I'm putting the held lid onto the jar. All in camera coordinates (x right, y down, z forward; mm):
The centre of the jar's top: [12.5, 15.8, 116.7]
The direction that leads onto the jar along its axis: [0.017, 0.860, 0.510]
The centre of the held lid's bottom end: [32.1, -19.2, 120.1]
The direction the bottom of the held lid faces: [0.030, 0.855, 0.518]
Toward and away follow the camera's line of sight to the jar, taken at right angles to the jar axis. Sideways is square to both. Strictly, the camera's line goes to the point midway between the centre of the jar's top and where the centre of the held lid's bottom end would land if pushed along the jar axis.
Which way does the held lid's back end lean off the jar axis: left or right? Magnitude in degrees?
1° left

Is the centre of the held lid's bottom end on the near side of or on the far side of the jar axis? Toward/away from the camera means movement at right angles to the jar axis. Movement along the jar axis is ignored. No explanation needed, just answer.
Far side

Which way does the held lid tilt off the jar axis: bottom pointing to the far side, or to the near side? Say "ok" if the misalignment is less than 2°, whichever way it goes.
ok

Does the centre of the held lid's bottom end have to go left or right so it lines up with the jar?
Left
